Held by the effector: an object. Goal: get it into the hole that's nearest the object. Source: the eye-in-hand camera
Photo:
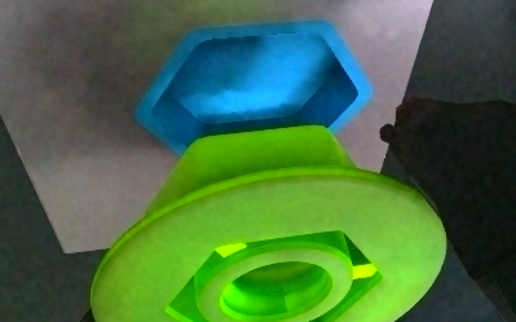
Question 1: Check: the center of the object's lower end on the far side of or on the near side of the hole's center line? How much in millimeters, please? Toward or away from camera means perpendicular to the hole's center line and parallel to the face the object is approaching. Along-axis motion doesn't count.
2 mm to the far side
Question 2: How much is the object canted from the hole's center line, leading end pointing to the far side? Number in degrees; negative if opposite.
6
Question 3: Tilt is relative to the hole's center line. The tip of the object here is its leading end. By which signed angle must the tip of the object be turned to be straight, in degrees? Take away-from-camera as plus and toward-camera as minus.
-6°
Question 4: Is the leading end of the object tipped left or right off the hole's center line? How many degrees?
1° left
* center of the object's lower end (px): [259, 198]
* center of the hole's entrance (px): [257, 104]
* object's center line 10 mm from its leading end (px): [273, 276]
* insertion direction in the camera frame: [-0.15, -0.68, 0.71]
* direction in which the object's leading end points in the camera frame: [-0.17, -0.61, 0.78]
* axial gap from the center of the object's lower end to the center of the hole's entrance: 13 mm
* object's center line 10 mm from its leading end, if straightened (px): [272, 281]
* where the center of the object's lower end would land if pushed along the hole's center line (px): [246, 115]
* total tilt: 6°
